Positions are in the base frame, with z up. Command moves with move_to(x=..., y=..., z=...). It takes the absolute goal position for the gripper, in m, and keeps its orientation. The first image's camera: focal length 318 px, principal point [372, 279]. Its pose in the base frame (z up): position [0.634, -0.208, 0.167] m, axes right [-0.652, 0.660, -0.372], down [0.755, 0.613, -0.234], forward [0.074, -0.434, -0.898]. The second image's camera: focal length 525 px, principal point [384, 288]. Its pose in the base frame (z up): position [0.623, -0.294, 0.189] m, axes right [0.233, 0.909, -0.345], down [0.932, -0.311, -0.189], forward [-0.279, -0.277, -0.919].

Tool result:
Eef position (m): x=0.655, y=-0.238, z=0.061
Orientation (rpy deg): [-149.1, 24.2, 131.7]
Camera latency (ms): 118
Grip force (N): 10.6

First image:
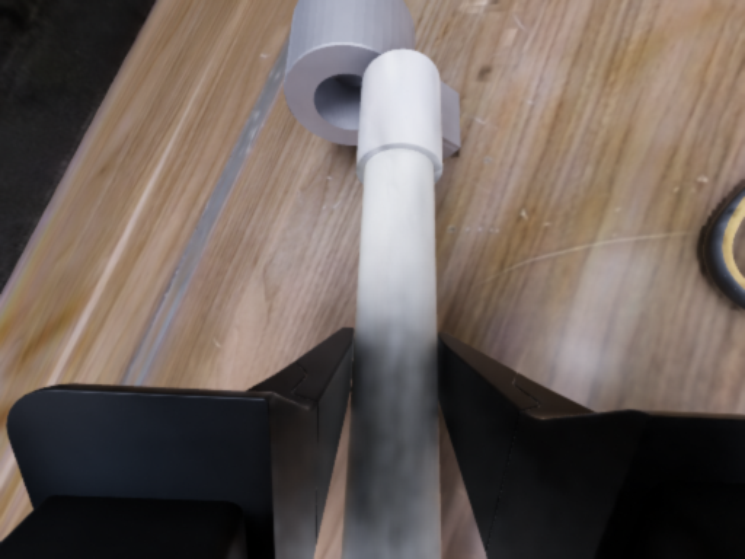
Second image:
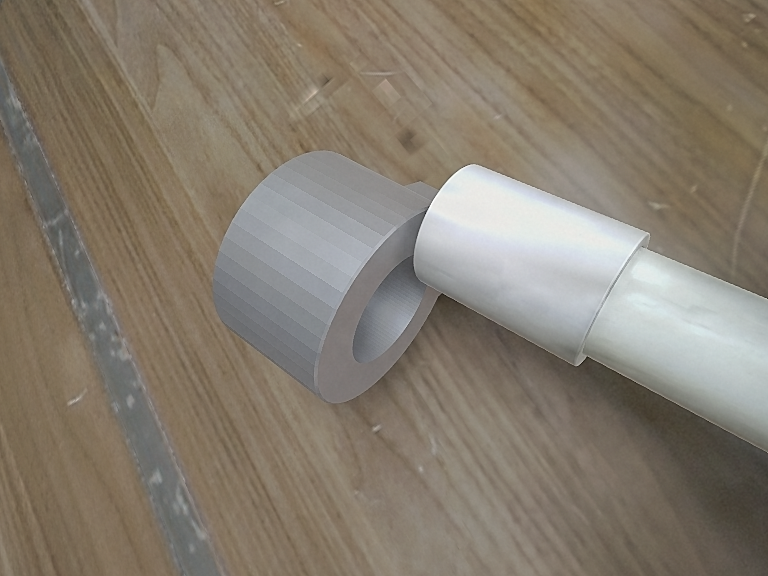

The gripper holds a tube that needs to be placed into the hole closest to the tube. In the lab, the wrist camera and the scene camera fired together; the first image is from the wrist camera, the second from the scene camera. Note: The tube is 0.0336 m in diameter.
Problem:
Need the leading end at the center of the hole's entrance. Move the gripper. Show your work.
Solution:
Now at x=0.655, y=-0.238, z=0.061
Move by x=0.015, y=-0.023, z=-0.005
x: 0.655 + 0.015 = 0.670
y: -0.238 - 0.023 = -0.261
z: 0.061 - 0.005 = 0.056
Answer: move_to(x=0.670, y=-0.261, z=0.056)
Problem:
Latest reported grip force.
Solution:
10.6 N
